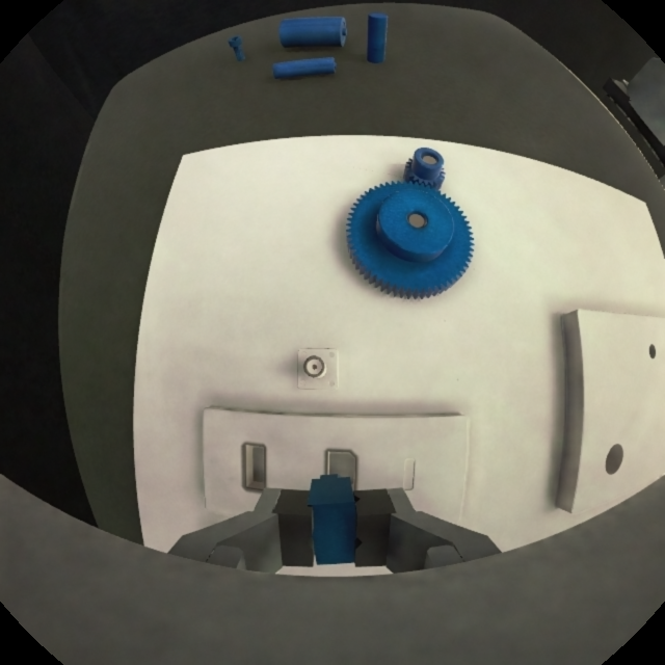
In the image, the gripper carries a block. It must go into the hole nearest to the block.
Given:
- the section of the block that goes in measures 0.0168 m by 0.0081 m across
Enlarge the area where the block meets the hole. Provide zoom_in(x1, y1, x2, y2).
zoom_in(240, 410, 390, 560)
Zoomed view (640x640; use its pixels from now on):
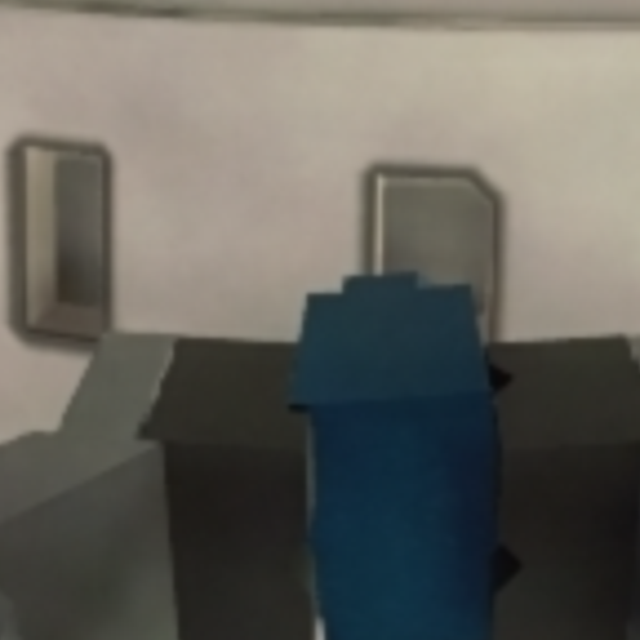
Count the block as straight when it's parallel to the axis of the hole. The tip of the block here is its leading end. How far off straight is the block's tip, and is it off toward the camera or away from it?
5°, toward the camera
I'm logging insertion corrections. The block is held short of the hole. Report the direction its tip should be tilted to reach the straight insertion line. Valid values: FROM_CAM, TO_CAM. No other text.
FROM_CAM
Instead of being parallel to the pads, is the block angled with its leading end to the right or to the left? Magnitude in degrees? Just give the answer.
0°
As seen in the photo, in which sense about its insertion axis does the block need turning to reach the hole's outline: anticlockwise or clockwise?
clockwise
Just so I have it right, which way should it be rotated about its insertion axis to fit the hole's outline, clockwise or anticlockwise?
Clockwise
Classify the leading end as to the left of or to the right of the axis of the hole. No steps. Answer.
left
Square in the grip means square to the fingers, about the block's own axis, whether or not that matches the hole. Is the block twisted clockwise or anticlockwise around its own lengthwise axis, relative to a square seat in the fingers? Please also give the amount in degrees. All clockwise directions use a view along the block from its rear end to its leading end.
5° anticlockwise
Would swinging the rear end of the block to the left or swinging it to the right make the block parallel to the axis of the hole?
left
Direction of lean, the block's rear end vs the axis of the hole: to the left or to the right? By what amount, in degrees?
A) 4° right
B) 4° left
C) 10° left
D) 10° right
A
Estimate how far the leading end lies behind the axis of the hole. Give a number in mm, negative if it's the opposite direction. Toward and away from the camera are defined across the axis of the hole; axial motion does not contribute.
1
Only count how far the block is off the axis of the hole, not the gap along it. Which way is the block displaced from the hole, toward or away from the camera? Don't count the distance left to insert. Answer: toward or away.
away
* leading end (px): (402, 363)
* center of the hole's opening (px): (433, 275)
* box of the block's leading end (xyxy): [344, 271, 456, 451]
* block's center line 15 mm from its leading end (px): (404, 455)
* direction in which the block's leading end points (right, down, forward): [-0.01, 0.09, 1.00]
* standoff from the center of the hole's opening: 22 mm
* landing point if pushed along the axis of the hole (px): (414, 284)
